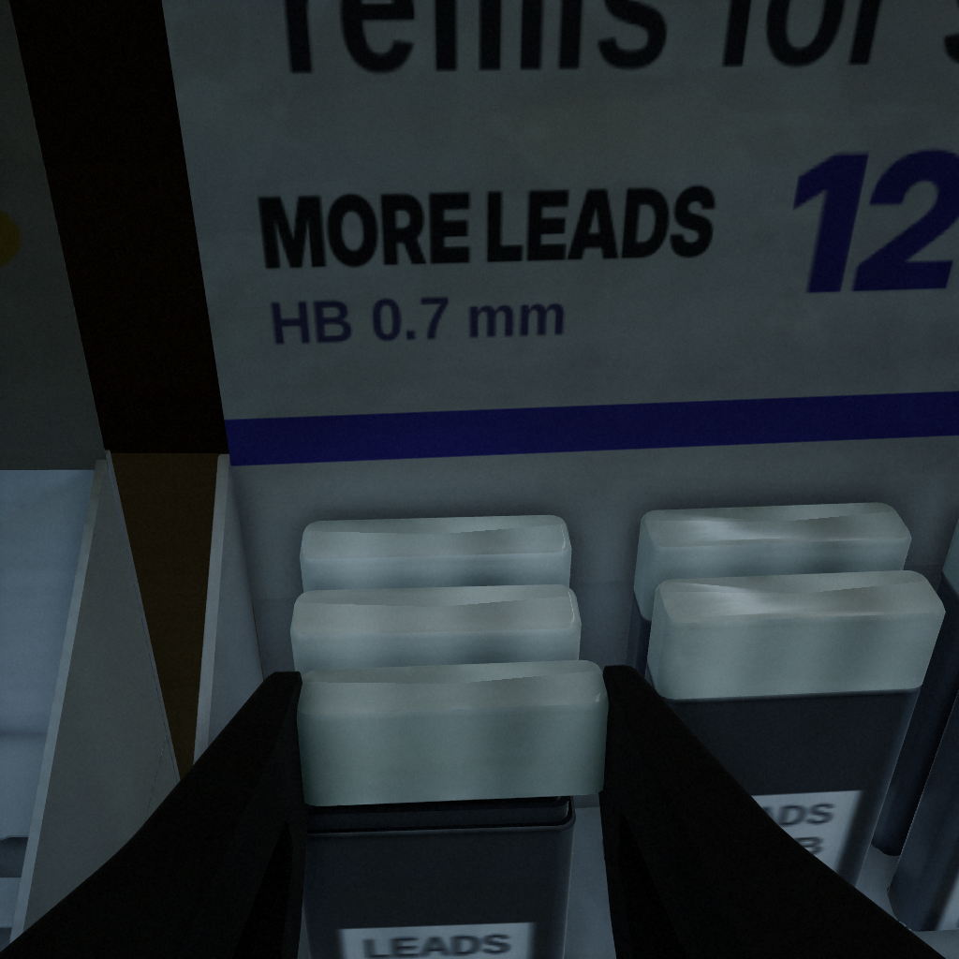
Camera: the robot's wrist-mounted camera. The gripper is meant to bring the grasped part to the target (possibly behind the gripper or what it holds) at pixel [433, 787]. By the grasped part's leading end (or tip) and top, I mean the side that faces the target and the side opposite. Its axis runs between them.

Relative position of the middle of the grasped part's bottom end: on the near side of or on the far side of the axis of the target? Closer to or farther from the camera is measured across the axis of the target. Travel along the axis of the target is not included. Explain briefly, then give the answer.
Leading end at [453, 776], target at [433, 787]
Gap along the axis ≈ 5.6 mm
Pushed straight on, it lands at [453, 810]
Its miss has a component of 23.6 px to the near side
Scale that way ≈ 7.2 px/mm
Offset = 23.6 / 7.2 = 3.3 mm
Answer: near side

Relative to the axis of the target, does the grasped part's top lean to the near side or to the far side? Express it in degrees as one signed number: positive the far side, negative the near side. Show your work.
If it were straight, the grasped part would be seen about 41° from end-on
It's seen about 49° from end-on
Its top leans 49 - 41 = 8° to the far side, so its leading end points to the near side
Answer: +8

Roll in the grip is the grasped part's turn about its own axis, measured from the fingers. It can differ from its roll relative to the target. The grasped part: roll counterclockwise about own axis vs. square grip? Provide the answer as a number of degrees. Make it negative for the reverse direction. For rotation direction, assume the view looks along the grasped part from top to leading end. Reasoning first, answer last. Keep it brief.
Across its leading end, its midline runs from [303, 782] to [602, 770]
Square in the fingers, that would run from [303, 780] to [602, 771]
So it's rolled about 1° counterclockwise
Answer: +1

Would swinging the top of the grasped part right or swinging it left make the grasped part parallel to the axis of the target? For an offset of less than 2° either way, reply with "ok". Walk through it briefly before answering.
Leading end at [453, 776]
10 mm back along its center line: [451, 699]
If it were straight, that would be at [453, 709]
The difference has a component of 1.4 px left
At about 9.75 px/mm, that's 1.4 / 9.75 = 0.1 mm
Its top leans asin(0.1 / 10) = 1° that way, so its leading end points right
Answer: ok

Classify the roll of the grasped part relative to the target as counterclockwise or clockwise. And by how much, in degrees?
0°

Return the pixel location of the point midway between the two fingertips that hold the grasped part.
[453, 711]

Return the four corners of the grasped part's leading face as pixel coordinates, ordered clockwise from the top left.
[307, 757], [596, 745], [608, 796], [299, 809]

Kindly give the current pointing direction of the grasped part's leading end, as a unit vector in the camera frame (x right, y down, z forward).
[0.01, 0.91, 0.42]

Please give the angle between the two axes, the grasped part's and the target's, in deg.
9
